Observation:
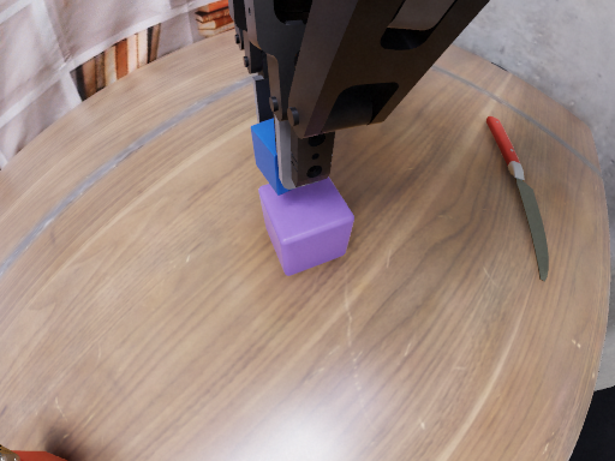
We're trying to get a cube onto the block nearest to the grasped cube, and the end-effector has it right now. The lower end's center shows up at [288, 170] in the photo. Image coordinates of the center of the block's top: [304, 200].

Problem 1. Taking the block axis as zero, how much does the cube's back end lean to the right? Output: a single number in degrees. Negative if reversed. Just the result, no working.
+1
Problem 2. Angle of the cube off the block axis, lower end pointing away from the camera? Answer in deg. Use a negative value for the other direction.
0
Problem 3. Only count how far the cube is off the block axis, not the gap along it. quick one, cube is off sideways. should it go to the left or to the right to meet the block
to the right
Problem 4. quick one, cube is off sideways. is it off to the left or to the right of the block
to the left
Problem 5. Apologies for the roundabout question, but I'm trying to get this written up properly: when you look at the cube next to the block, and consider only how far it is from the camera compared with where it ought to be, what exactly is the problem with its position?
It's too far from the camera
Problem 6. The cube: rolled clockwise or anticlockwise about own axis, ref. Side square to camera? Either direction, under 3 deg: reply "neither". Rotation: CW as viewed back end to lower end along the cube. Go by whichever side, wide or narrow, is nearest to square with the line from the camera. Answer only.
Anticlockwise
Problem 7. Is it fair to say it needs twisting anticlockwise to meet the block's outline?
No
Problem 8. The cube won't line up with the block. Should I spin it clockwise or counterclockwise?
Spin it 9° clockwise.
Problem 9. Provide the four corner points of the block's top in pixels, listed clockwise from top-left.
[257, 185], [323, 166], [355, 216], [281, 242]
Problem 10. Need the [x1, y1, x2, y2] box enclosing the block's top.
[257, 166, 355, 242]
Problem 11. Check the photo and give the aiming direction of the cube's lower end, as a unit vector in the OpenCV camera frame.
[-0.02, 0.55, 0.84]
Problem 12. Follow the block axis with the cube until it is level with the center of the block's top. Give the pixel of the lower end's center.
[290, 193]
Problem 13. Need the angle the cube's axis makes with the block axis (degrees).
1 deg
